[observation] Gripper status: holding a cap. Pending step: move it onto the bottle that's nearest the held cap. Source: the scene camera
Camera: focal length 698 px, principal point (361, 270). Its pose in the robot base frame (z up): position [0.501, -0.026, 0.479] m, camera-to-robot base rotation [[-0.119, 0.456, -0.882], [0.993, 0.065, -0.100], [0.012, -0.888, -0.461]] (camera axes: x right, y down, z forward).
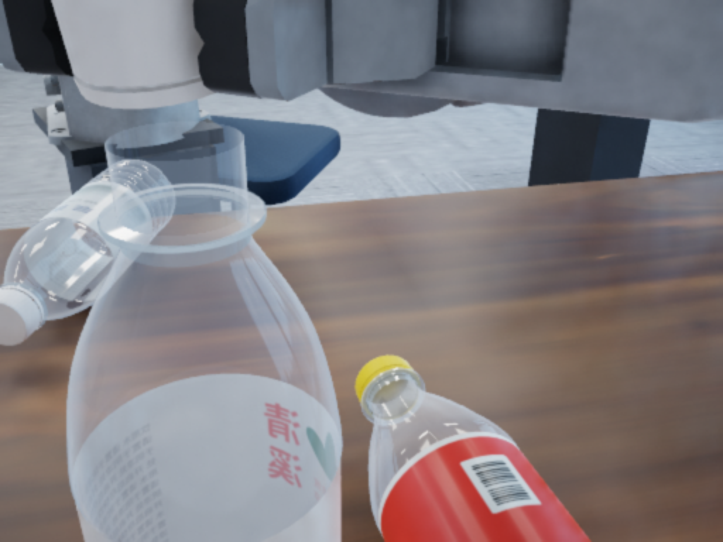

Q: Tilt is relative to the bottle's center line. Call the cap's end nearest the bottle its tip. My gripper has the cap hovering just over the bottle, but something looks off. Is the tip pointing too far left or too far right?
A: Too far right.

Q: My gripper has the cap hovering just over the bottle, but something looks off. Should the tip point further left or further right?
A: Further left.

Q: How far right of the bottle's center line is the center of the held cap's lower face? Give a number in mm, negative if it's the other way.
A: -1

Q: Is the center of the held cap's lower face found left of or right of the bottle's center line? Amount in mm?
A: left, 1 mm

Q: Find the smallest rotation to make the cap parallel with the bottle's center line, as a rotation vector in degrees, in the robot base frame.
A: [-4, -10, 0]

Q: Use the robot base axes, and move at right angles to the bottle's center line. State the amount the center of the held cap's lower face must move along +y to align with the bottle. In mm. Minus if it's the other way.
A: 1

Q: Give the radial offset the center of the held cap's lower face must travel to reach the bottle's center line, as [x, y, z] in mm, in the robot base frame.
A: [0.0, 0.5, 0.0]

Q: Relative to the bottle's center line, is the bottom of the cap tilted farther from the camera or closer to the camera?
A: farther

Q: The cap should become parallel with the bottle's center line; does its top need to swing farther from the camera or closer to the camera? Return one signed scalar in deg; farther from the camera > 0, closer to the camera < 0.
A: 8

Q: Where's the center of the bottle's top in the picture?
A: (184, 208)

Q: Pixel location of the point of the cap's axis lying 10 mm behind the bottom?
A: (152, 19)

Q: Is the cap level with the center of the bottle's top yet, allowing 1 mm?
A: no

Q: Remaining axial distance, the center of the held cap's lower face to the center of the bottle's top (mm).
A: 27 mm

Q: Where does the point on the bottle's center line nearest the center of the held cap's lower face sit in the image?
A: (169, 74)

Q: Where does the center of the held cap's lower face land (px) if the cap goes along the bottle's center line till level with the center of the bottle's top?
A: (181, 208)
